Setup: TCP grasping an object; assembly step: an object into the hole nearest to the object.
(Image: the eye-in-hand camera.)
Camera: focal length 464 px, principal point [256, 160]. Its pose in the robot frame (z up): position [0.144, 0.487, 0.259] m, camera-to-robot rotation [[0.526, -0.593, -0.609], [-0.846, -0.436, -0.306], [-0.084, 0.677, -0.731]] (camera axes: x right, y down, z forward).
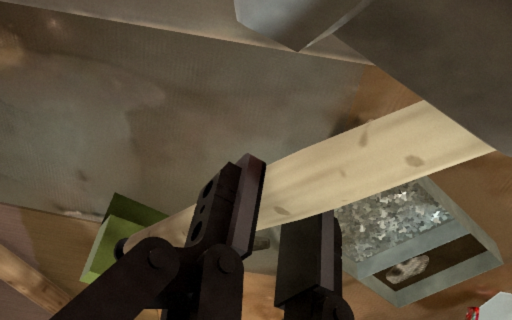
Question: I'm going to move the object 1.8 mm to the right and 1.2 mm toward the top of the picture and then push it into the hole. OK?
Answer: Not yet. Tilt the object's back end 7° toward the top of the picture, pivoting on its leading end. Then make that move, and guide it straight in.

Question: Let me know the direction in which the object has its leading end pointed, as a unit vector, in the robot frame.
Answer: [-0.92, 0.03, -0.40]

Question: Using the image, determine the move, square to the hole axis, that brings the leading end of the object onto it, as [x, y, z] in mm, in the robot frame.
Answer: [0.5, -1.4, -1.6]

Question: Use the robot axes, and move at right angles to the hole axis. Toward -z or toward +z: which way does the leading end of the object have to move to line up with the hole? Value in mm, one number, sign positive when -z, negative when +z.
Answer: 1.6

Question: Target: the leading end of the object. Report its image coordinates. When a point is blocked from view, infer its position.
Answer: [134, 250]

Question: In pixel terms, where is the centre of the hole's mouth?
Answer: [131, 253]

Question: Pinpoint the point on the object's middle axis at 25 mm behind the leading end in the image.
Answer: [144, 246]

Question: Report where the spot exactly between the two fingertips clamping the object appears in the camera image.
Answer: [273, 203]

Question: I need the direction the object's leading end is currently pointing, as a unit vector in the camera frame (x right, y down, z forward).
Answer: [-0.47, 0.26, 0.84]

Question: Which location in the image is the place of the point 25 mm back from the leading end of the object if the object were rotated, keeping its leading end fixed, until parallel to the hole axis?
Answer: [145, 241]

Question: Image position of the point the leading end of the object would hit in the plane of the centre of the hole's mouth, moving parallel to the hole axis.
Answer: [128, 254]
